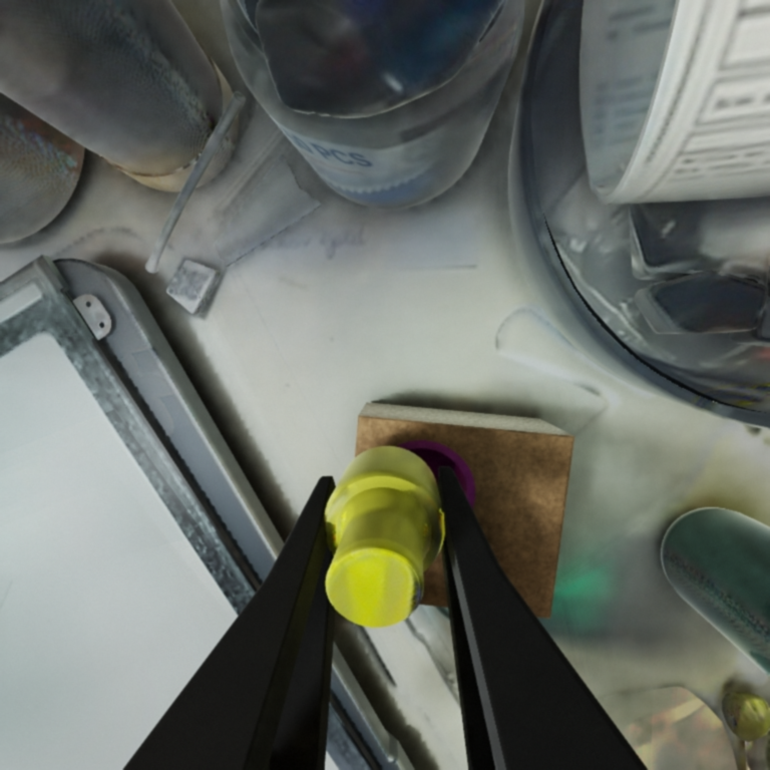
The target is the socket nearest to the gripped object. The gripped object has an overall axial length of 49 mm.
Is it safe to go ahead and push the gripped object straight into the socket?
No. Move the gripped object 10.0 mm right and 5.4 mm away from the camera. Then slide it straight in.
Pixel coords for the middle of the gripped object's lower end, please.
[388, 494]
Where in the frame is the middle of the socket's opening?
[421, 493]
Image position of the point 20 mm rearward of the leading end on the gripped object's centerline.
[384, 523]
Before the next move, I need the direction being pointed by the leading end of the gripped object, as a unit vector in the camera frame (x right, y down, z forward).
[0.06, -0.08, 0.99]
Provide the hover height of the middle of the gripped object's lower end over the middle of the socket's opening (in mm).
15.3 mm
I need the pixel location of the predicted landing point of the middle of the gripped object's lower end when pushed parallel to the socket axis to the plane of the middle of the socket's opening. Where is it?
[390, 478]
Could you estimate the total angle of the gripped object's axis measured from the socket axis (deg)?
2°
